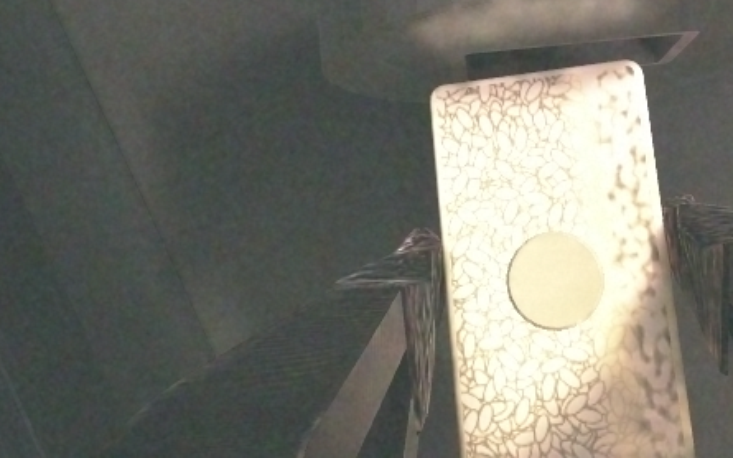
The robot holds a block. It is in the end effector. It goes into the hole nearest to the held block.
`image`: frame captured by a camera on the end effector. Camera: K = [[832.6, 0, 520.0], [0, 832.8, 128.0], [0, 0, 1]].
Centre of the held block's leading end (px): [539, 86]
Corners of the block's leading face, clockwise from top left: [428, 84], [638, 55], [638, 88], [455, 112]
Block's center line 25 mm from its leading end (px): [554, 221]
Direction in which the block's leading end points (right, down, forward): [-0.10, -0.97, 0.22]
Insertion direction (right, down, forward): [-0.10, -0.99, 0.13]
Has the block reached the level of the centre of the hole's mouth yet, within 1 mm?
No
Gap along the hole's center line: 6 mm
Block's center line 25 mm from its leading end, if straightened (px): [554, 222]
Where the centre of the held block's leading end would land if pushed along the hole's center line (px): [536, 56]
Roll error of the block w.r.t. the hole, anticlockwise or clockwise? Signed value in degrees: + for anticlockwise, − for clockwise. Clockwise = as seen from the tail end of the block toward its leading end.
9.4
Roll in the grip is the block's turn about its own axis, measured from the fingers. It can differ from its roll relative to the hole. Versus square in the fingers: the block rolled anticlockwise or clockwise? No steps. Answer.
Anticlockwise
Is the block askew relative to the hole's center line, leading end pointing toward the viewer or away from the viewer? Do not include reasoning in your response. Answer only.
Away
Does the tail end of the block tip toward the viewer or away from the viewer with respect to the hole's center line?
Toward
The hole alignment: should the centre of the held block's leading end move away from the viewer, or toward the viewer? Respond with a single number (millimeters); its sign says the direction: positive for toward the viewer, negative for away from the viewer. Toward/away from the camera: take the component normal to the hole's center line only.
-6
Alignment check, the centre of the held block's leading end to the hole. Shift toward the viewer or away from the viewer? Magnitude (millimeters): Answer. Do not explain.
Away, 6 mm
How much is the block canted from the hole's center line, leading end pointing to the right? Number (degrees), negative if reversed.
-0.4
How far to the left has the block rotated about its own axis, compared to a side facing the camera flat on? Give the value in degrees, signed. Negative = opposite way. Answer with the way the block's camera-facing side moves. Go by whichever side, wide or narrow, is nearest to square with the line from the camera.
4.9
